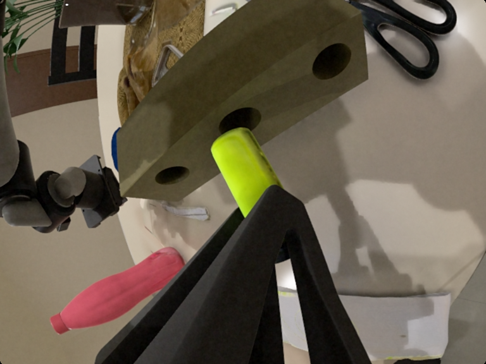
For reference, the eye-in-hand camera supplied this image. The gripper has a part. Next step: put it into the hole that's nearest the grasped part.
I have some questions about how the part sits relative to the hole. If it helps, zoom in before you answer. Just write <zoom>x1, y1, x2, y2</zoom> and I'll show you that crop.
<zoom>140, 60, 390, 310</zoom>
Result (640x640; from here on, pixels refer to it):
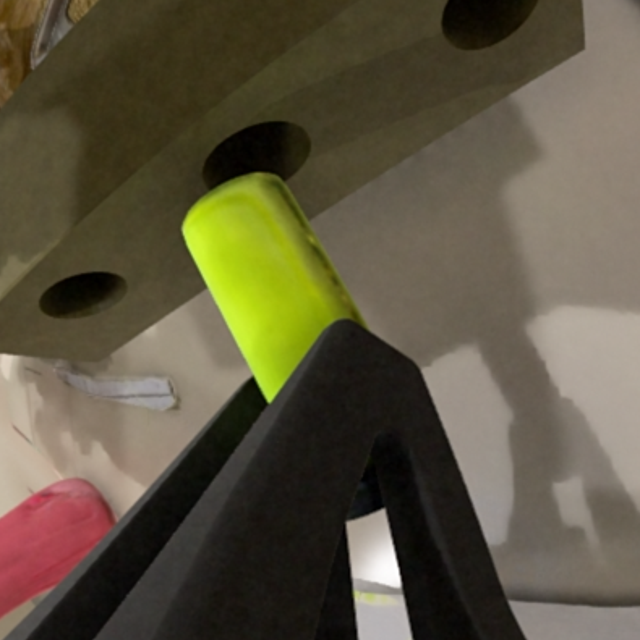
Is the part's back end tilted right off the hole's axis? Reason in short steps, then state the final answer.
Leading end at x=230, y=203
30 mm back along its center line: x=326, y=379
If it were straight, that would be at x=304, y=385
The difference has a component of 22.5 px right
At about 7.38 px/mm, that's 22.5 / 7.38 = 3.0 mm
Its back end leans asin(3.0 / 30) = 6° that way, so its leading end points left
Final answer: Yes
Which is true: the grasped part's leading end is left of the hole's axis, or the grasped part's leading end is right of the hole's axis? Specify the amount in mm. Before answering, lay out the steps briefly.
Leading end at x=230, y=203, hole at x=257, y=161
Gap along the axis ≈ 6.6 mm
Pushed straight in, it lands at x=217, y=171
Its miss has a component of 40.6 px left
Scale that way ≈ 6.28 px/mm
Offset = 40.6 / 6.28 = 6.5 mm
Final answer: Left, 6.5 mm
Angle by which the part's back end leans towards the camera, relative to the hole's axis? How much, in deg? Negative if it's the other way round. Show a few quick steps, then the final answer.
If it were straight, the part would be seen about 58° from end-on
It's seen about 67° from end-on
Its back end leans 67 - 58 = 9° away from the camera, so its leading end points towards the camera
Final answer: -9
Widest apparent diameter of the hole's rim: 116 px
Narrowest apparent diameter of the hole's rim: 67 px
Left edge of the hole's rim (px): x=204, y=184
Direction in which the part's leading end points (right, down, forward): [-0.46, -0.87, 0.19]
